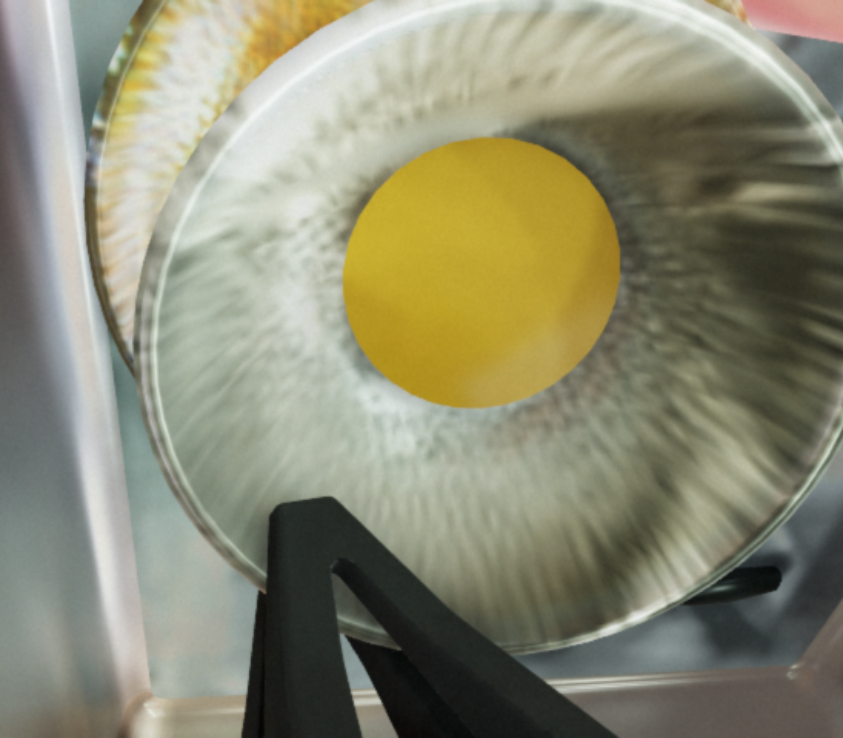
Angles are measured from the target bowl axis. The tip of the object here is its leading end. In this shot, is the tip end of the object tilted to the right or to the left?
It's tilted to the right.

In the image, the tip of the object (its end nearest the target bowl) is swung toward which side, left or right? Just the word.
right

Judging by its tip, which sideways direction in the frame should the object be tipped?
Left

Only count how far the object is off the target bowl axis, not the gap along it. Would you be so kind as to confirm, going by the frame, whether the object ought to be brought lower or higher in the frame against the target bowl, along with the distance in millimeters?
Higher, 2.4 mm

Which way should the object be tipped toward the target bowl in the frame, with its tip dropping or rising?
rising
